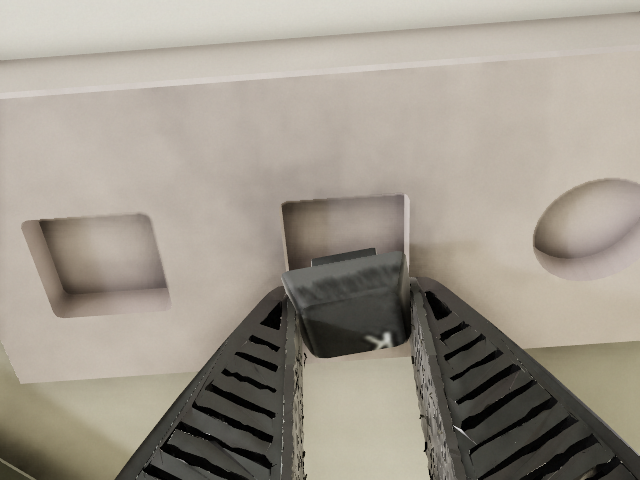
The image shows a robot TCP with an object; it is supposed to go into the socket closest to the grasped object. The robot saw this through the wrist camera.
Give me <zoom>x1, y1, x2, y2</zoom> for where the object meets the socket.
<zoom>170, 150, 440, 420</zoom>
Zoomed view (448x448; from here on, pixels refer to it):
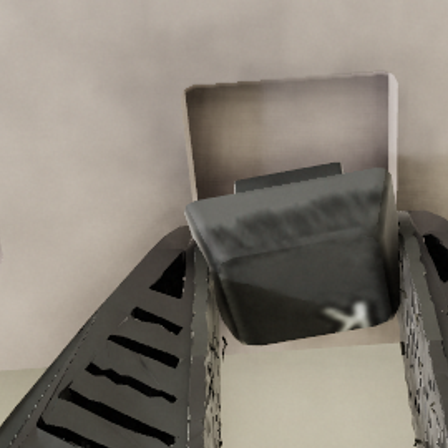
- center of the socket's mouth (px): (293, 166)
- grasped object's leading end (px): (295, 207)
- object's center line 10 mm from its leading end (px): (306, 291)
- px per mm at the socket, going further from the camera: 8.5
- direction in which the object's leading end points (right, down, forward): [-0.07, -0.70, 0.71]
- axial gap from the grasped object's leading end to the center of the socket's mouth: 3.7 mm
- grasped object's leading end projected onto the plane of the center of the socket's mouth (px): (293, 183)

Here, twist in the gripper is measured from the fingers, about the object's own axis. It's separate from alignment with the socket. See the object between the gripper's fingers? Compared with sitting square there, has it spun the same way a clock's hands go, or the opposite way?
It has spun the opposite way to a clock's hands, by 8°.

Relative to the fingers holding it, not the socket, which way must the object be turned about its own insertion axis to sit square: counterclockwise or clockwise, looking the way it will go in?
Clockwise

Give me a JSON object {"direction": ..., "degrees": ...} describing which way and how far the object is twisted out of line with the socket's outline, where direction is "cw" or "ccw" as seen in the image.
{"direction": "ccw", "degrees": 8}

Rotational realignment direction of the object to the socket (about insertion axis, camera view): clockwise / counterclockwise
clockwise

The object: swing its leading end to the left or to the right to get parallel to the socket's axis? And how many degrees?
1 degree right

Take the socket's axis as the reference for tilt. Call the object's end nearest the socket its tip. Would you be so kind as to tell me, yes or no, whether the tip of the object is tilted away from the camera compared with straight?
No

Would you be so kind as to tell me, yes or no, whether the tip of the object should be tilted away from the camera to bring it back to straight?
Yes

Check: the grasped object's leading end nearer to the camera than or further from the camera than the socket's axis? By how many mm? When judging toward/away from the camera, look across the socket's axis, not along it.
2.0 mm further

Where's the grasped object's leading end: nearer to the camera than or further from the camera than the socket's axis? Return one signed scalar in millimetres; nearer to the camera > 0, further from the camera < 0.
-2.0
